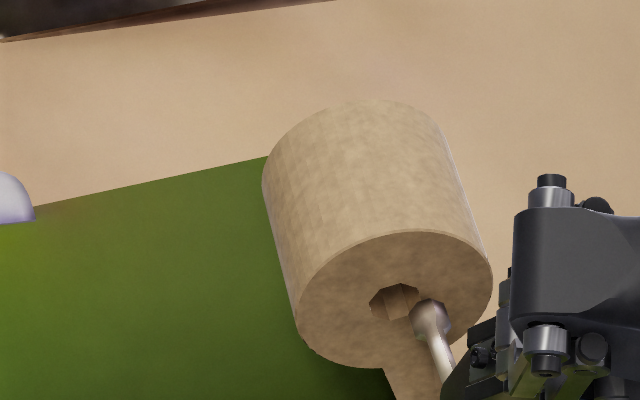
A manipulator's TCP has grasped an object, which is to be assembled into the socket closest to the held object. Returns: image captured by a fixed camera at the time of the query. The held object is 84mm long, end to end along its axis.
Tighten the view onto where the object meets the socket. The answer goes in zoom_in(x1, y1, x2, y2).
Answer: zoom_in(360, 220, 540, 400)
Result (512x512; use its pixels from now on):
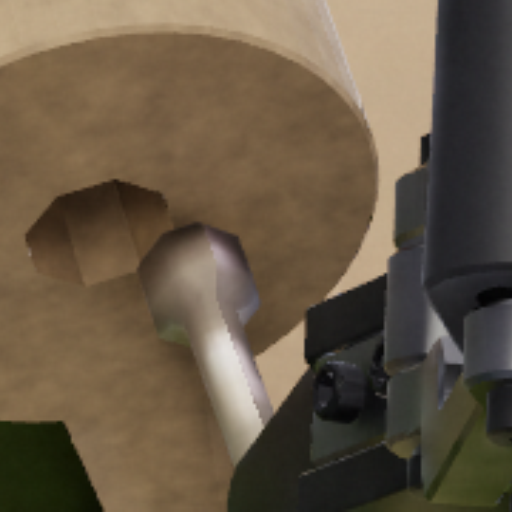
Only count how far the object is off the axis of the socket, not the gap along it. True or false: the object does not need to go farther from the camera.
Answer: True
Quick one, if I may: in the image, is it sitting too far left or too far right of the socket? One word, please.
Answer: right
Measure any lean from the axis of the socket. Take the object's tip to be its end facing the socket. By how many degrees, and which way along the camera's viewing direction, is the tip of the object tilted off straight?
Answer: 4° away from the camera
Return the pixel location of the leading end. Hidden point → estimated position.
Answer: (187, 256)
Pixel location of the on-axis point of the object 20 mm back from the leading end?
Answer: (240, 401)
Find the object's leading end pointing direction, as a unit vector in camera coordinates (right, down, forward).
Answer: [-0.21, -0.64, 0.74]
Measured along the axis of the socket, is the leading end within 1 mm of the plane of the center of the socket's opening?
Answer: yes
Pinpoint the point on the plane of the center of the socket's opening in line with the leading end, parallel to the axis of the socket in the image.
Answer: (185, 250)
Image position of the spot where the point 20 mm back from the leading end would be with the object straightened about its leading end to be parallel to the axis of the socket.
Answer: (236, 411)
